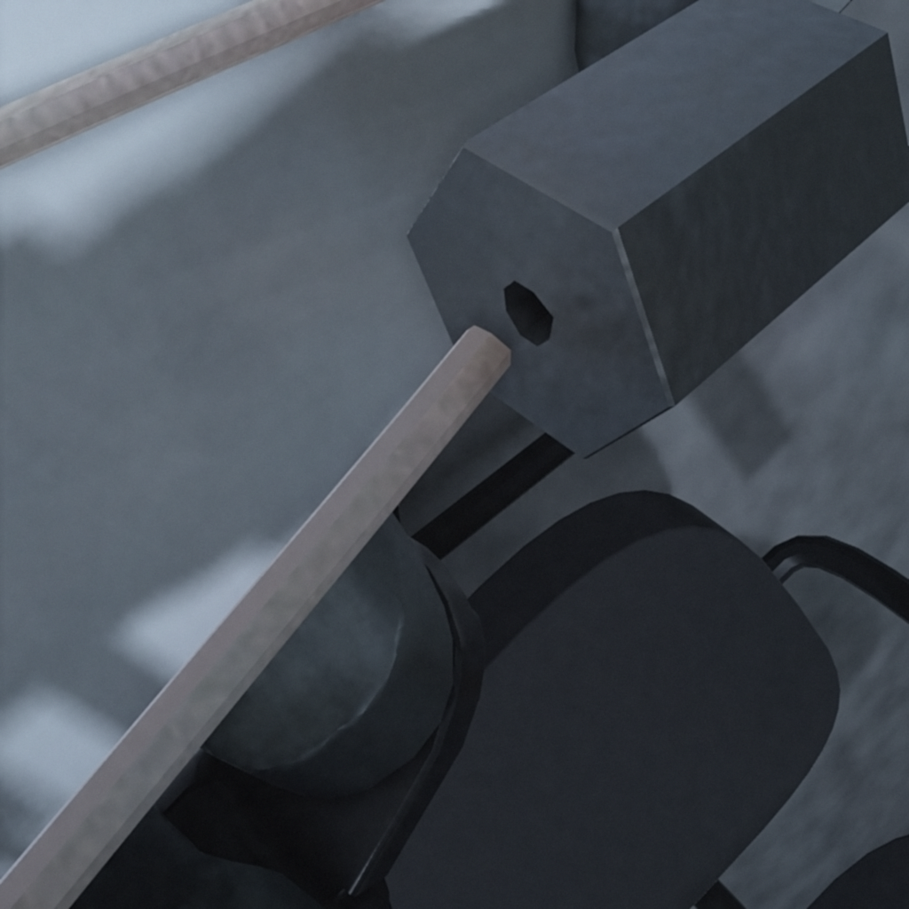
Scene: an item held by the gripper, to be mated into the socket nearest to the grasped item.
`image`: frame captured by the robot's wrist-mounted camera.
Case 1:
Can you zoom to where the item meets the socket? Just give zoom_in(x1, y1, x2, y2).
zoom_in(290, 220, 580, 510)
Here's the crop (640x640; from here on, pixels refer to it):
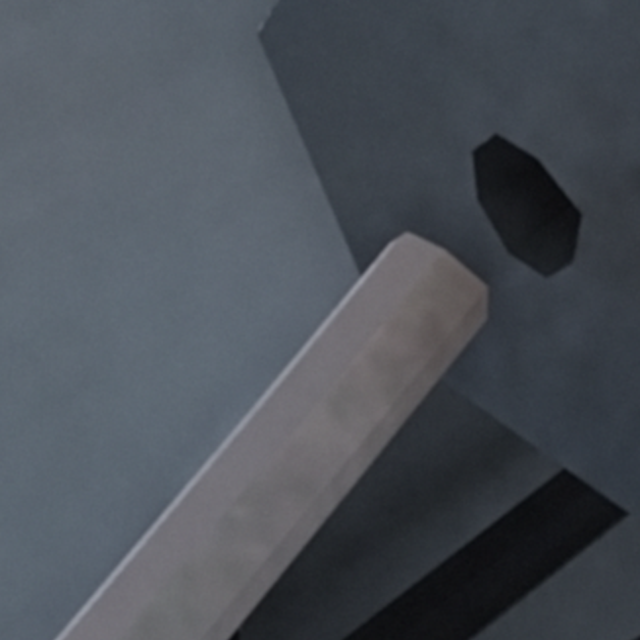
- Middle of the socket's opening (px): (524, 208)
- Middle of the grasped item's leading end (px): (440, 279)
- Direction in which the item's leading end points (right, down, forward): [0.58, -0.73, 0.36]
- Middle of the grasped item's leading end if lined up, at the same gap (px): (441, 269)
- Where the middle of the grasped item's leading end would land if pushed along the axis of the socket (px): (523, 218)
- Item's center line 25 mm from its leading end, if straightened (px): (89, 537)
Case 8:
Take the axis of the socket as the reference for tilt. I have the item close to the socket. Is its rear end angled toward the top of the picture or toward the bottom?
Bottom
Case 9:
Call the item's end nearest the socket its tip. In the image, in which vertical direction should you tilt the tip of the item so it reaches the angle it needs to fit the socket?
Down
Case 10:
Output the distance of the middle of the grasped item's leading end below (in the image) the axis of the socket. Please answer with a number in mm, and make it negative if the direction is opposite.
0.4
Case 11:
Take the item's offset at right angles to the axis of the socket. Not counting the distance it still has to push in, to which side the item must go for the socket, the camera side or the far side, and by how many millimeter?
To the camera side, 0.7 mm.
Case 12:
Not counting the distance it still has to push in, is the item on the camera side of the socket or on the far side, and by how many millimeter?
On the far side, 0.7 mm.
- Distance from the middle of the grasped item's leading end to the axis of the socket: 0.8 mm
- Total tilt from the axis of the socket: 12.8°
